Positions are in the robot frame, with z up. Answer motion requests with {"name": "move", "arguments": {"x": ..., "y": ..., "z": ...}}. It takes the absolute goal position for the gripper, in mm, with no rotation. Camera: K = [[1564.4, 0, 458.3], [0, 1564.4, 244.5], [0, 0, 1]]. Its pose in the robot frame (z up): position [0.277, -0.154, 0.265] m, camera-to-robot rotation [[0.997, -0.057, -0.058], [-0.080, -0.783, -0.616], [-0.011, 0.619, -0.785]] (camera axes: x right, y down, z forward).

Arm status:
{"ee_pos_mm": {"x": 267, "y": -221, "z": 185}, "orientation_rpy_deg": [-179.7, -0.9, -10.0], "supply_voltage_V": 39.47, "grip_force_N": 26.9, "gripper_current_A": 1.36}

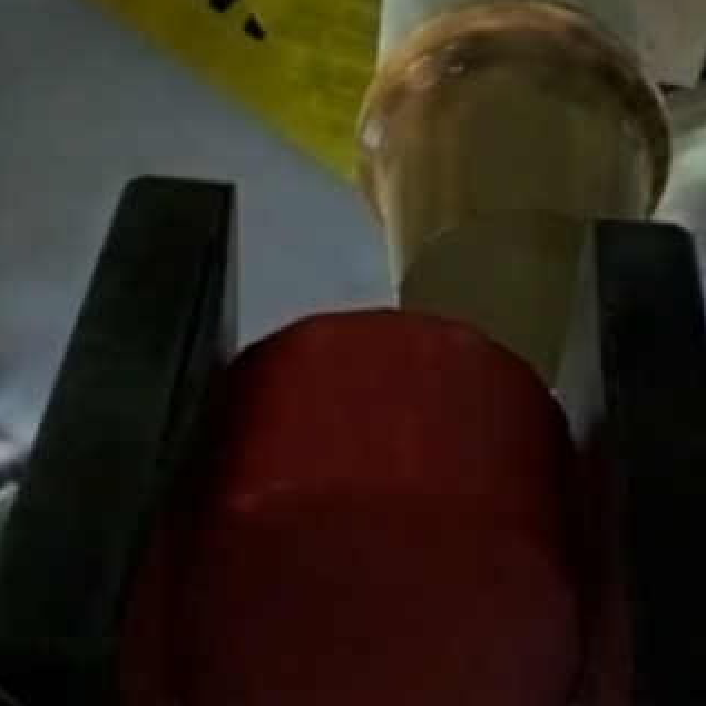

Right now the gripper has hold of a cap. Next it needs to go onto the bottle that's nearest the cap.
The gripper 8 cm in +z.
{"name": "move", "arguments": {"x": 267, "y": -221, "z": 265}}

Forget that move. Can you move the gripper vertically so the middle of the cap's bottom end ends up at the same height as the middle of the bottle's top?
{"name": "move", "arguments": {"x": 267, "y": -221, "z": 163}}

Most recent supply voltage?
39.47 V
